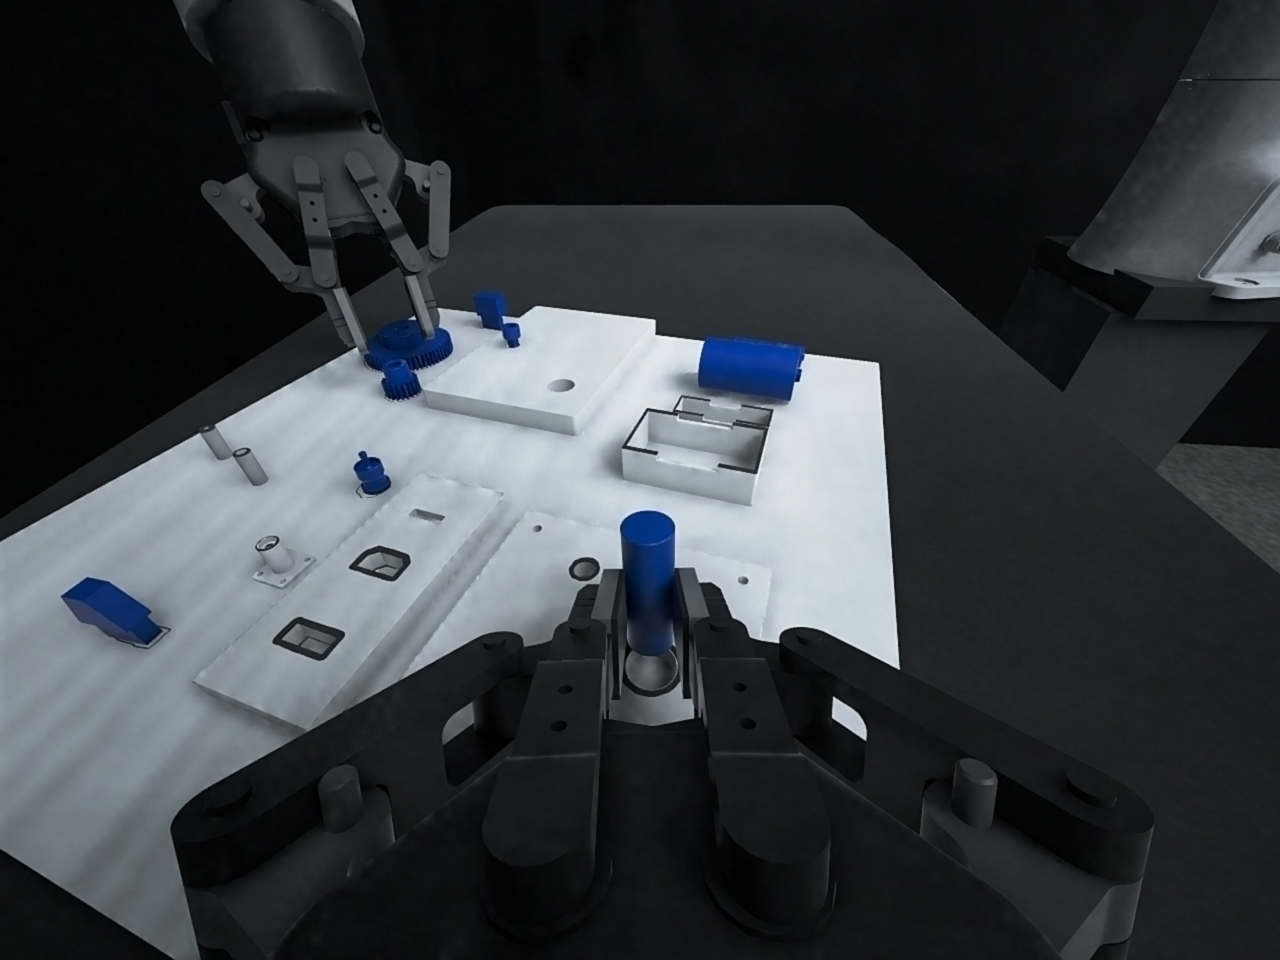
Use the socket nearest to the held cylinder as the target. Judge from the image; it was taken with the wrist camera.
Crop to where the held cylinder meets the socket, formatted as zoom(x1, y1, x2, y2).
zoom(560, 470, 810, 720)
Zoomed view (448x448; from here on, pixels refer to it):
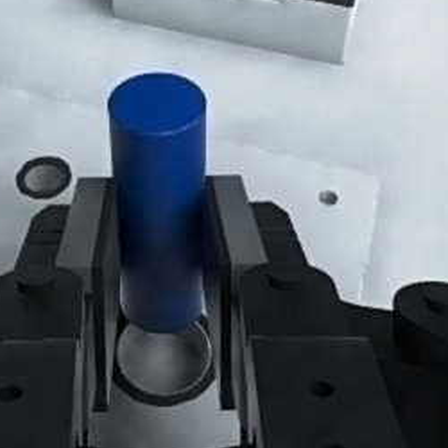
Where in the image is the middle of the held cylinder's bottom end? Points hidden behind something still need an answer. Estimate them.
(162, 300)
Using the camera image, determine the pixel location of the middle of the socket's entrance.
(163, 350)
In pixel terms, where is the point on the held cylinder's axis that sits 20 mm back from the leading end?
(160, 227)
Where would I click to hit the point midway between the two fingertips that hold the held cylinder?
(160, 244)
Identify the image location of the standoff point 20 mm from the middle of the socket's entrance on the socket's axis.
(163, 287)
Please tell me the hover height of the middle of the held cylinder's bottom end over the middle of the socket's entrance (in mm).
3 mm
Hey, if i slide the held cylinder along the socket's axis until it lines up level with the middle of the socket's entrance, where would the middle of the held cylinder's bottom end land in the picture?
(162, 308)
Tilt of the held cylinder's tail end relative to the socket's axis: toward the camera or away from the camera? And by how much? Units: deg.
Away, 5.5 degrees
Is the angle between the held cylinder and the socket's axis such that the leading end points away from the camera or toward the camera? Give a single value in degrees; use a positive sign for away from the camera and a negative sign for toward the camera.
-5.5
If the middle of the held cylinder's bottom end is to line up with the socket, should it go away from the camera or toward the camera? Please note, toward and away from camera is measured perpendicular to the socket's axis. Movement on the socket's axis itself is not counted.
Toward
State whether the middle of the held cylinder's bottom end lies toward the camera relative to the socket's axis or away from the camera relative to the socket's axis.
Away
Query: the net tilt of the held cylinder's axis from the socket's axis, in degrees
5.6 degrees
